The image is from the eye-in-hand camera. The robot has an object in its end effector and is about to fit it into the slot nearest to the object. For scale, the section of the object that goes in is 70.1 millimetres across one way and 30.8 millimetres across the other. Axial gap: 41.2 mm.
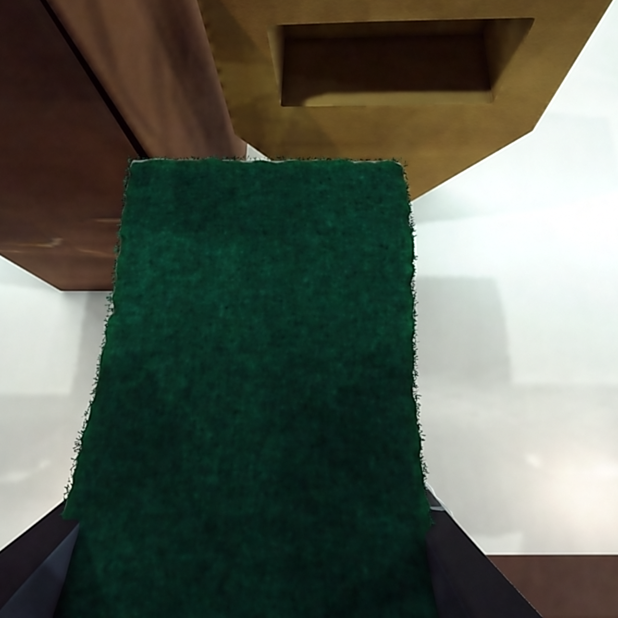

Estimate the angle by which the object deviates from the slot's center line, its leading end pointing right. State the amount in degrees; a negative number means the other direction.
-1

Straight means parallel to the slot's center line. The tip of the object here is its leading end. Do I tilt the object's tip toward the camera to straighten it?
Yes.

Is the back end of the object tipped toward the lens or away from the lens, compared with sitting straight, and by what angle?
Toward the lens, 4°

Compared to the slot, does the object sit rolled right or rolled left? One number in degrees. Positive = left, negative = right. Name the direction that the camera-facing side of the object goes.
-3

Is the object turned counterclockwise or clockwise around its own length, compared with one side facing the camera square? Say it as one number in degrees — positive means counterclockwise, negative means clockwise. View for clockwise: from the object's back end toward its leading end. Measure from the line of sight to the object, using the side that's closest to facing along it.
+6

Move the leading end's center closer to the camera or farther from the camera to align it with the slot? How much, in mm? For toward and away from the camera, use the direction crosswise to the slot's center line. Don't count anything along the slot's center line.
closer, 0.9 mm

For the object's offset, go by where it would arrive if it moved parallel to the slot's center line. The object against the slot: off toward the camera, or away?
away

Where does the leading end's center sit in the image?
(270, 188)

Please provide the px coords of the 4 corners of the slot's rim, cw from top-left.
(266, 24), (535, 16), (495, 103), (277, 106)

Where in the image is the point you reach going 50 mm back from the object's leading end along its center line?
(260, 367)

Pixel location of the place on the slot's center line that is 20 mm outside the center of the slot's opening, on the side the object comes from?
(393, 121)

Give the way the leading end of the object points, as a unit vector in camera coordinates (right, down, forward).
[0.02, -0.91, 0.41]

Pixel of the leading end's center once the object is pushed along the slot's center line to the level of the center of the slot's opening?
(277, 72)

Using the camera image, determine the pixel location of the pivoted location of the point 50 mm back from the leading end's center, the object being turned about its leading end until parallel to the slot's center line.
(258, 370)
